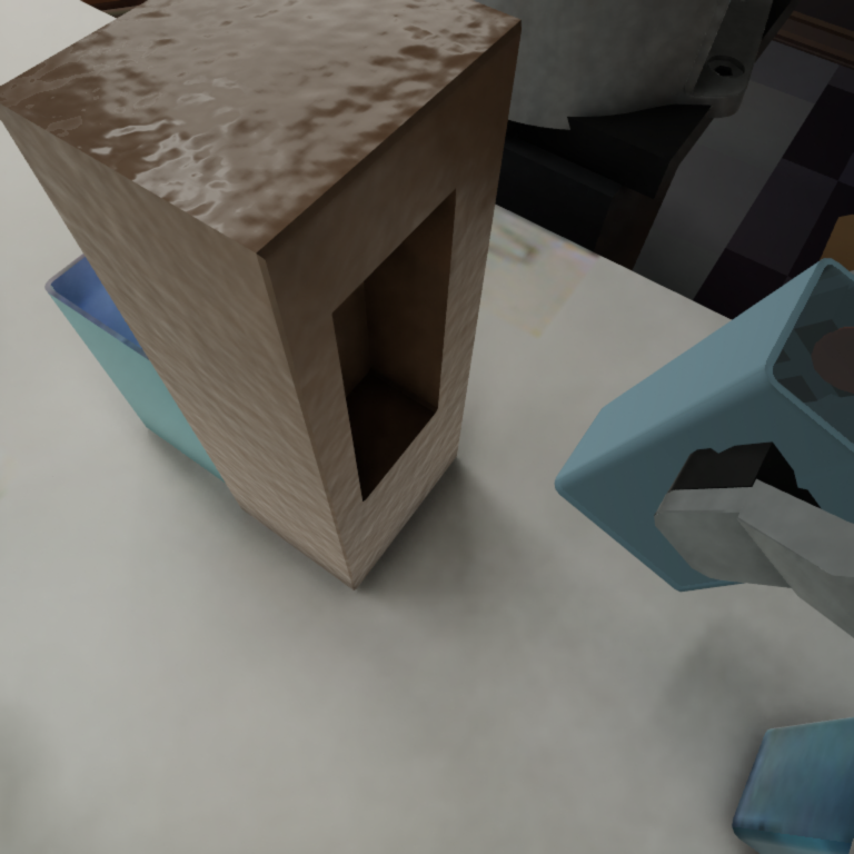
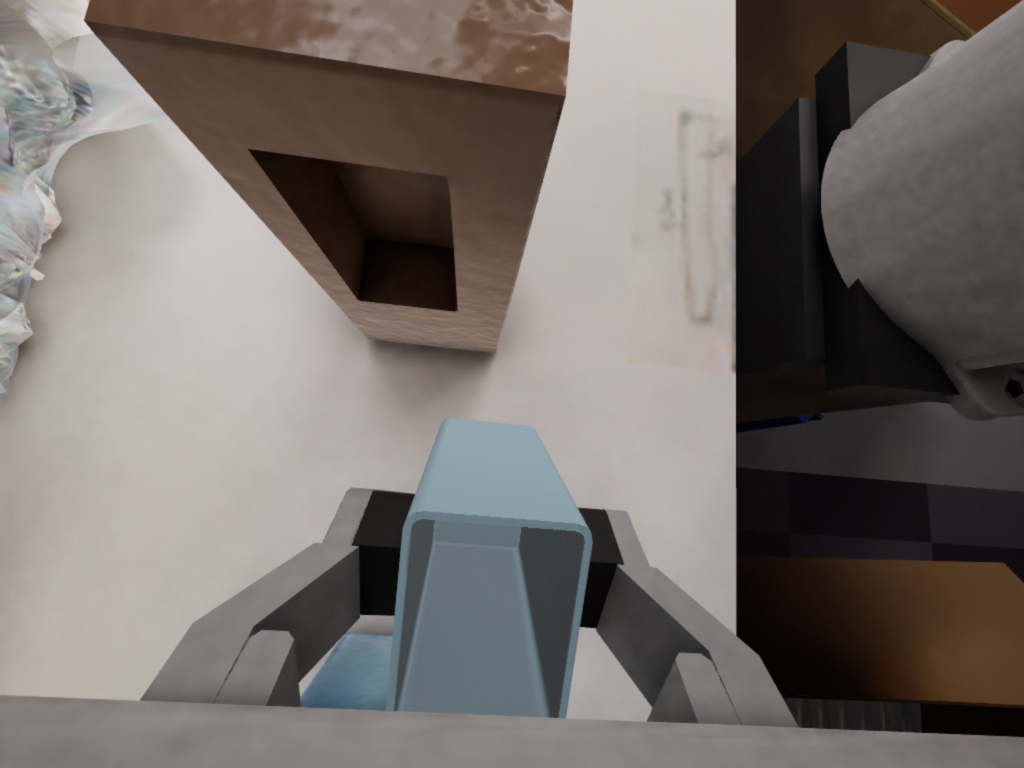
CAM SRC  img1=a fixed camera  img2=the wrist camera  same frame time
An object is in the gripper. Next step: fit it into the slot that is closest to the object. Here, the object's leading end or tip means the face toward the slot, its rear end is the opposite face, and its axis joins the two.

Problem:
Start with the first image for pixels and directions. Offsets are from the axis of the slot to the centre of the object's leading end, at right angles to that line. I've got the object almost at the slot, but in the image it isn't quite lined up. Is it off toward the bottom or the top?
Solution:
top
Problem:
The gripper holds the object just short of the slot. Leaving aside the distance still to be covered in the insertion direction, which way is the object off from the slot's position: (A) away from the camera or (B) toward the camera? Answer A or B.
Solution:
A
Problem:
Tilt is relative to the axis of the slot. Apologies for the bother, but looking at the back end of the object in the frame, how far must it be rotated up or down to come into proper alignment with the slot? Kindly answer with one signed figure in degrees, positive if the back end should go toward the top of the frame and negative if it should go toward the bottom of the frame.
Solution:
+9.6°
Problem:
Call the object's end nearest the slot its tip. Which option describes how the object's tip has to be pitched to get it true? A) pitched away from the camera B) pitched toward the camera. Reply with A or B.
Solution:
A
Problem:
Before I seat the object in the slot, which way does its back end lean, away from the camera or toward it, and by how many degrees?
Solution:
Away from the camera, by 13.9 degrees.
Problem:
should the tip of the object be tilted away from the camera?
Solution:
yes
